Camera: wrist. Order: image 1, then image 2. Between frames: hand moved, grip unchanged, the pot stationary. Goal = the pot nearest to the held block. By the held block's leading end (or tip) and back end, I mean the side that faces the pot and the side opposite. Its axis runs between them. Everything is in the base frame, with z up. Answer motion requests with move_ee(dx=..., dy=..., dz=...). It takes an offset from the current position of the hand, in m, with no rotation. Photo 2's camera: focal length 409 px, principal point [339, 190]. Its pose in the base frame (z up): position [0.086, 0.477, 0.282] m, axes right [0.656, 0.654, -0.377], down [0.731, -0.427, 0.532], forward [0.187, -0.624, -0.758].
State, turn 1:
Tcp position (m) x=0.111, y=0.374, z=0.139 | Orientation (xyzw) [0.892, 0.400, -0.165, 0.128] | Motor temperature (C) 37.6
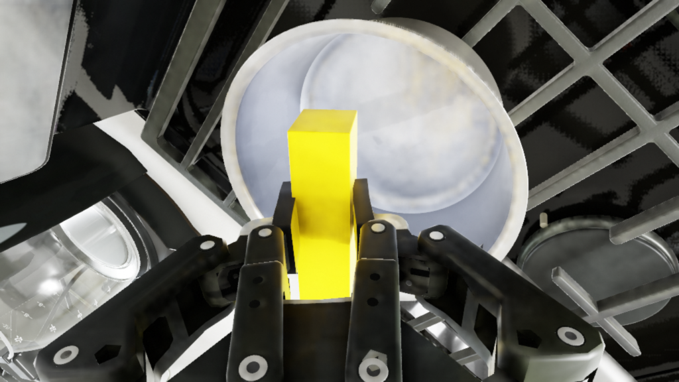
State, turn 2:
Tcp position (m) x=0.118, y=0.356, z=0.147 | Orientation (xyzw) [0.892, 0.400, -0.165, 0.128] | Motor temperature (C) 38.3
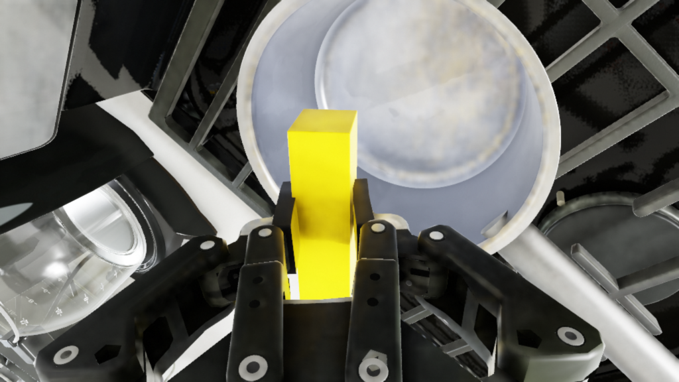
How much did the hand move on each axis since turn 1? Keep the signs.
x=0.007, y=-0.018, z=0.008

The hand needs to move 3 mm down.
move_ee(dx=0.000, dy=0.000, dz=-0.003)
